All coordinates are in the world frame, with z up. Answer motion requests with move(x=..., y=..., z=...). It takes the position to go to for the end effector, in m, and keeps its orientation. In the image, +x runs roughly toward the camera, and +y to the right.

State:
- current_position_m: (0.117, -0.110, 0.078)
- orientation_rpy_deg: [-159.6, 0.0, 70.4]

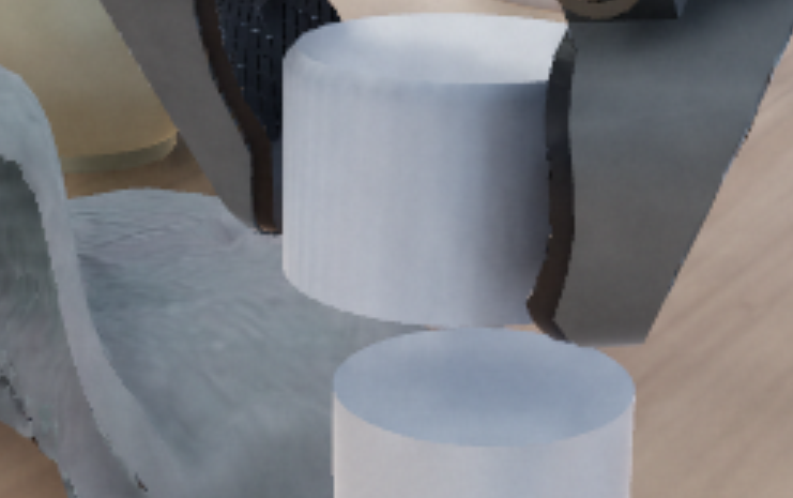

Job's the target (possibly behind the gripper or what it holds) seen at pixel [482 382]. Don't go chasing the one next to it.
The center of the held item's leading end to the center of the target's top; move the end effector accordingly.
move(x=0.120, y=-0.107, z=0.066)
